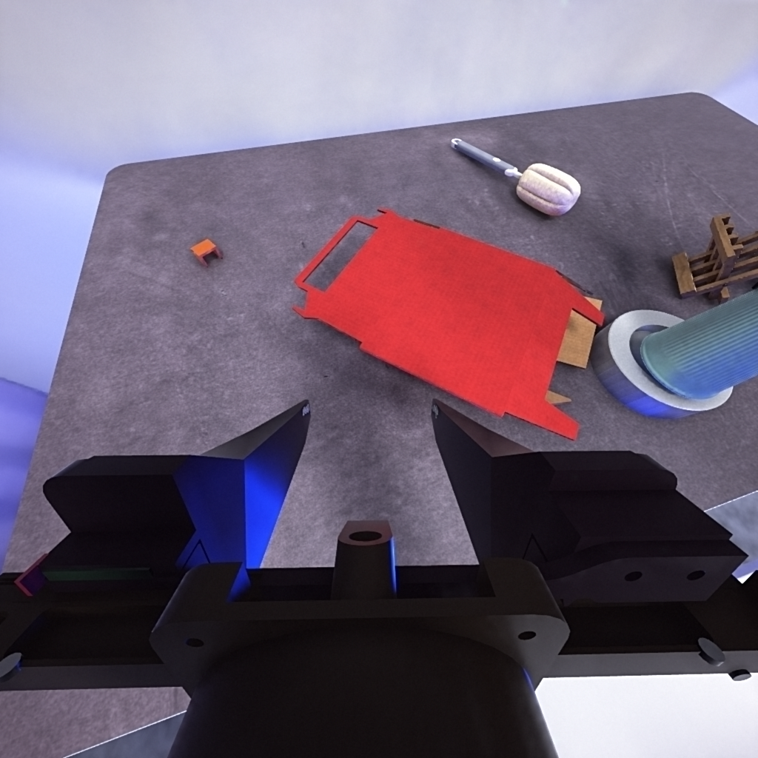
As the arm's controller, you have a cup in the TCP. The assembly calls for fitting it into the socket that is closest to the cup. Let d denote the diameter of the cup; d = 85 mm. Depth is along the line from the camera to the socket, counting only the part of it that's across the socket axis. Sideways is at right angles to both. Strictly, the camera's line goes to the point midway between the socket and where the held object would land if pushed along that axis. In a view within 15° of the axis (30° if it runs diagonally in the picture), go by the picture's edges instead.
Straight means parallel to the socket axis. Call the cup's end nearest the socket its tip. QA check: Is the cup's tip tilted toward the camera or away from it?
The tip is tilted 3.7° toward the camera.
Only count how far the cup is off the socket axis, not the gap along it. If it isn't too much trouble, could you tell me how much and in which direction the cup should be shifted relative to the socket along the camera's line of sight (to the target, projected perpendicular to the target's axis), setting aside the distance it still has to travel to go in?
7 mm away from the camera
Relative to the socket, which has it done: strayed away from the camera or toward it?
toward
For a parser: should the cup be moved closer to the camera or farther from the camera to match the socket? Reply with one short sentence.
It should be moved farther from the camera.
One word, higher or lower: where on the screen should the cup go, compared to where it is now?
higher
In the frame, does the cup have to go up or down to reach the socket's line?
It has to go up in the frame.
